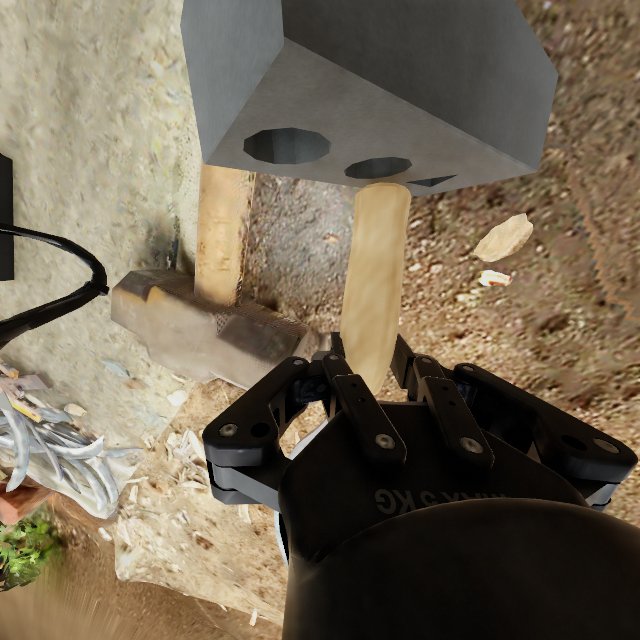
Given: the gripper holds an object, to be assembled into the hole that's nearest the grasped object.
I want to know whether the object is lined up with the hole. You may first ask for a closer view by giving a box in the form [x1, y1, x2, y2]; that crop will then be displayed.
[260, 120, 540, 400]
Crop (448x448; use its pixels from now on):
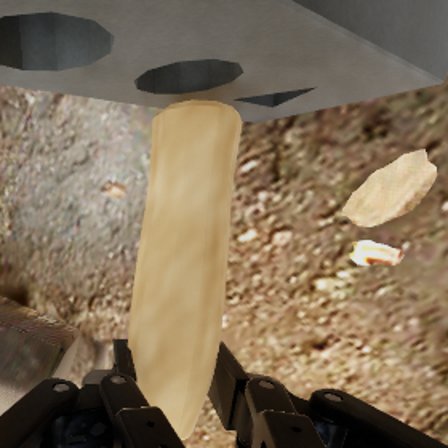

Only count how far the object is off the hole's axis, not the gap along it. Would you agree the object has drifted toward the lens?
No

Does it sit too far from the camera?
Yes.

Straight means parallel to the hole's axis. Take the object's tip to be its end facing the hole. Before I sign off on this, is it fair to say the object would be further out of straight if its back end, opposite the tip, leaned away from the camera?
No

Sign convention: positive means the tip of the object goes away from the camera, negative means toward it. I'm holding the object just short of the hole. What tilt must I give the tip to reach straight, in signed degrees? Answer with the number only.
-8

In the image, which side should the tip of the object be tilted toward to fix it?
Left

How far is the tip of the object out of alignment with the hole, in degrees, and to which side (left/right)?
5 degrees, right
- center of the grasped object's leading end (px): [196, 114]
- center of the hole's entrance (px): [186, 79]
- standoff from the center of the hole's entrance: 8 mm
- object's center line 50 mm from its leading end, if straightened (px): [192, 249]
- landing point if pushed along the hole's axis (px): [197, 91]
